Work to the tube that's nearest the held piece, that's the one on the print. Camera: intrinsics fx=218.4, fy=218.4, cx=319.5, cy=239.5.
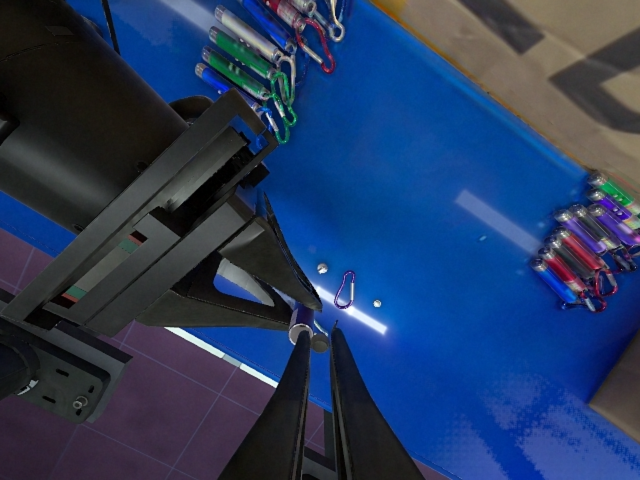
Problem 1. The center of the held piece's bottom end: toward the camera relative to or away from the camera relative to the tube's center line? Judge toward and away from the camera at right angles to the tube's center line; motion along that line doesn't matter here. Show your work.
Leading end at (320, 340), tube at (301, 335)
Gap along the axis ≈ 8.3 mm
Pushed straight in, it lands at (320, 330)
Its miss has a component of 5.5 px toward the camera
Scale that way ≈ 1.86 px/mm
Offset = 5.5 / 1.86 = 3.0 mm
Final answer: toward
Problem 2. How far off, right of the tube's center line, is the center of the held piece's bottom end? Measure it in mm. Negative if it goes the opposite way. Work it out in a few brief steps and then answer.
Leading end at (320, 340), tube at (301, 335)
Gap along the axis ≈ 8.3 mm
Pushed straight in, it lands at (320, 330)
Its miss has a component of 18.7 px right
Scale that way ≈ 2.01 px/mm
Offset = 18.7 / 2.01 = 9.3 mm
Final answer: +9.3
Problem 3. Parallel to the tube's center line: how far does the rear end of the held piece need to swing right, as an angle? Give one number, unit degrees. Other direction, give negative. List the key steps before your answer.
Leading end at (320, 340)
10 mm back along its center line: (319, 358)
If it were straight, that would be at (320, 355)
The difference has a component of 0.1 px left
At about 2.42 px/mm, that's 0.1 / 2.42 = 0.0 mm
Its rear end leans asin(0.0 / 10) = 0° that way
Final answer: 0
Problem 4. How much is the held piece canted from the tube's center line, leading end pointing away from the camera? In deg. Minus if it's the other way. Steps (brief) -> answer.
If it were straight, the held piece would be seen about 34° from end-on
It's seen about 43° from end-on
Its rear end leans 43 - 34 = 9° away from the camera, so its leading end points toward the camera
Final answer: -9
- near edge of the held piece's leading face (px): (320, 333)
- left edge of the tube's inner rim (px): (290, 334)
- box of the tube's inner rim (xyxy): [290, 325, 311, 344]
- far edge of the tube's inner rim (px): (300, 344)
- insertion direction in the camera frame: [-0.01, -0.16, 0.99]
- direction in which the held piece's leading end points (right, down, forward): [0.01, -0.31, 0.95]
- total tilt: 9 degrees
